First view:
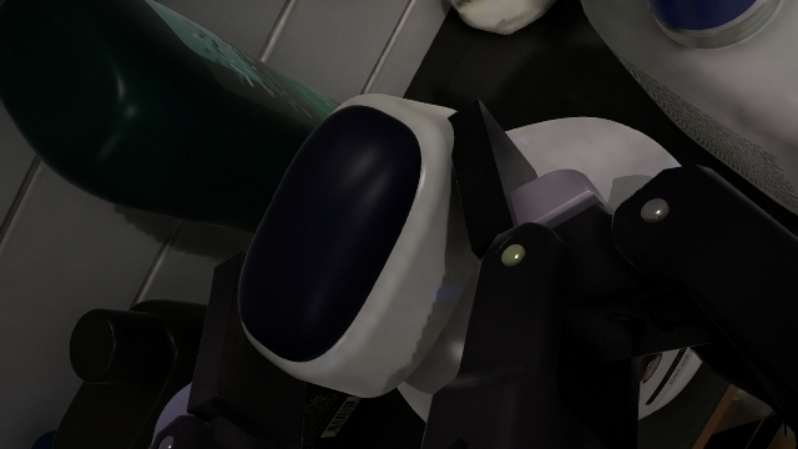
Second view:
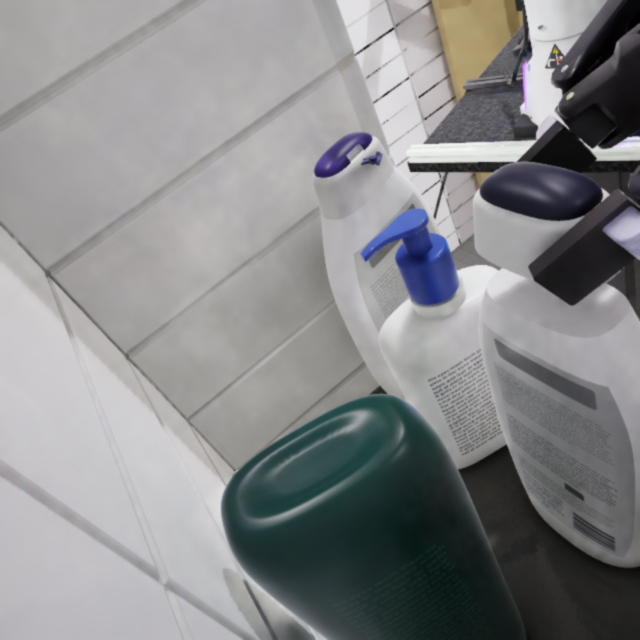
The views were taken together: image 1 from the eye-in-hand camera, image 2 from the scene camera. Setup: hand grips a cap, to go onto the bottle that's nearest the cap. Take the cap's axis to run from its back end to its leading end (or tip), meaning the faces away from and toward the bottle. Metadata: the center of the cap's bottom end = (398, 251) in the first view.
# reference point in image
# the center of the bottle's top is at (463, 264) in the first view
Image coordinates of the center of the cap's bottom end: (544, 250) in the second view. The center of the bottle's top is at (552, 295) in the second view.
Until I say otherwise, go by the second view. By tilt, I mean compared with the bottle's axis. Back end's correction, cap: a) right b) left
b
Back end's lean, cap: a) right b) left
a
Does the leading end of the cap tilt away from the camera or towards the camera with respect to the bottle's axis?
Towards
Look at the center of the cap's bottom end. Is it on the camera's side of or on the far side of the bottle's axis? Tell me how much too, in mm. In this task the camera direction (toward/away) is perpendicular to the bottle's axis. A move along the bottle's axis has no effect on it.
Camera's side, 2 mm
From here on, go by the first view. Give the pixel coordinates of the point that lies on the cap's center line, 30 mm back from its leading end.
(316, 230)
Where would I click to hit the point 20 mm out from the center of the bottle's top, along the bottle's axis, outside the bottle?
(422, 251)
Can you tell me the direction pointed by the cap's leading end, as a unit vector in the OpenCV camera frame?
[0.45, 0.14, 0.88]
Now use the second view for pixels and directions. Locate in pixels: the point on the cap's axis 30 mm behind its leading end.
(535, 183)
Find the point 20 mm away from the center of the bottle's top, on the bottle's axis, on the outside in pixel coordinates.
(545, 259)
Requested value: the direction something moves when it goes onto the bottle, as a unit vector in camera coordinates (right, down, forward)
[0.39, 0.68, 0.62]
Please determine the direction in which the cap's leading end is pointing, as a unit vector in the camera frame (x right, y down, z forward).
[0.35, 0.71, 0.61]
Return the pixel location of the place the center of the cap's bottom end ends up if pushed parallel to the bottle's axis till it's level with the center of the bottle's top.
(553, 298)
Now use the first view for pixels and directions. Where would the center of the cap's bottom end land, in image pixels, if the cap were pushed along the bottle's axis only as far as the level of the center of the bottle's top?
(455, 267)
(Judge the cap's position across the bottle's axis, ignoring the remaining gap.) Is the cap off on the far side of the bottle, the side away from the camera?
Yes
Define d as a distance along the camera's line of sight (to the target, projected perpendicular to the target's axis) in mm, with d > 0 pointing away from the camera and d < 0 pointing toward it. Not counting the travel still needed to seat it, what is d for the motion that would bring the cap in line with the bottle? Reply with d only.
-2
